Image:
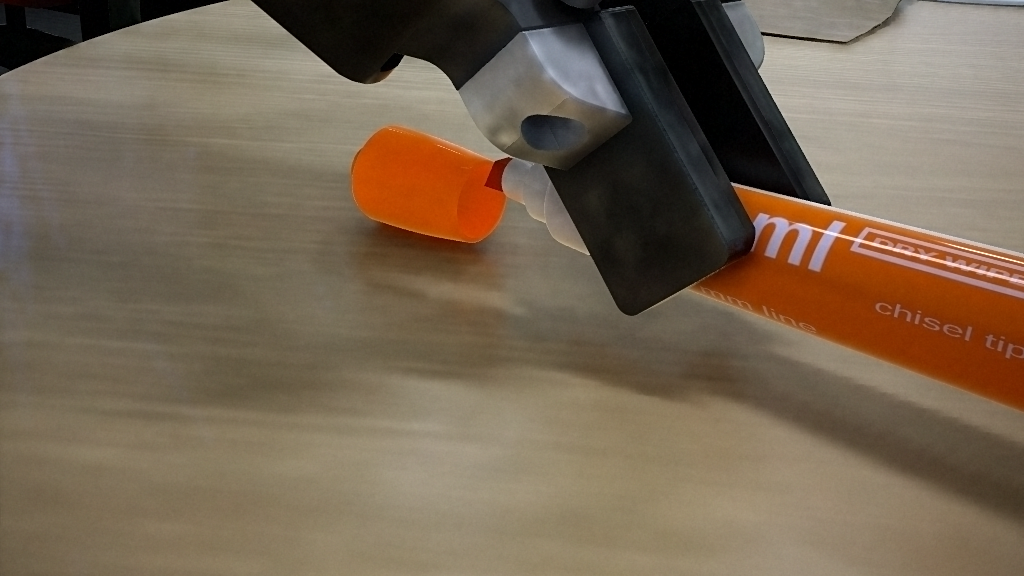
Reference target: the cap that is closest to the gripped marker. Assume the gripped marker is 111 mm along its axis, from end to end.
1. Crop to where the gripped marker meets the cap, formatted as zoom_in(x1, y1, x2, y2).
zoom_in(350, 80, 580, 310)
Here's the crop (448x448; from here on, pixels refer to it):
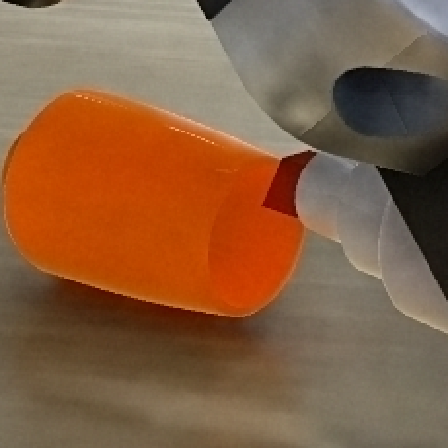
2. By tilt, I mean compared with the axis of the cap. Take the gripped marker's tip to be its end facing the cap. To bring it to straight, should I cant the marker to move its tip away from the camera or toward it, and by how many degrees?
Tip toward the camera, 5°
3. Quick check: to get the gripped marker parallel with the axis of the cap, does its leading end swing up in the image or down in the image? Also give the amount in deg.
Down, 1°
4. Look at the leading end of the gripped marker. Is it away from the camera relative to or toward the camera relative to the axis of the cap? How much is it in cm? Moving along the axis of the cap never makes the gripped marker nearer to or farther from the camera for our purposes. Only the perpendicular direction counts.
Toward, 0.19 cm
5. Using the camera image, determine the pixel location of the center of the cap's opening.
(255, 237)
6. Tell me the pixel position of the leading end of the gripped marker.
(275, 186)
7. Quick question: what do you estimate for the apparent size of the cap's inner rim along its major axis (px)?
143 px
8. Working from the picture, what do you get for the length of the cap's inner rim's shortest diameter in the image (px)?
87 px
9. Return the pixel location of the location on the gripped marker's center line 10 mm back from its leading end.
(358, 211)
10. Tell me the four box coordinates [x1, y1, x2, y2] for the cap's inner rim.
[208, 168, 300, 306]
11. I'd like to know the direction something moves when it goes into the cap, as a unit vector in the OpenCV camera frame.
[-0.78, -0.28, 0.56]
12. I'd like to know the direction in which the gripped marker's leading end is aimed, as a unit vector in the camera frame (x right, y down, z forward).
[-0.72, -0.29, 0.63]
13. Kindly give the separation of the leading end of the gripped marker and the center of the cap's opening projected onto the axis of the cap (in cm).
0.19 cm
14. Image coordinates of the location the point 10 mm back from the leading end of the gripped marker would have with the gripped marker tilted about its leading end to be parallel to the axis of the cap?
(364, 211)
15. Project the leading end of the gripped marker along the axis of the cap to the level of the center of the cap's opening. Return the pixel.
(258, 181)
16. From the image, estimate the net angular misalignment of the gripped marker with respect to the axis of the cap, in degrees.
5°
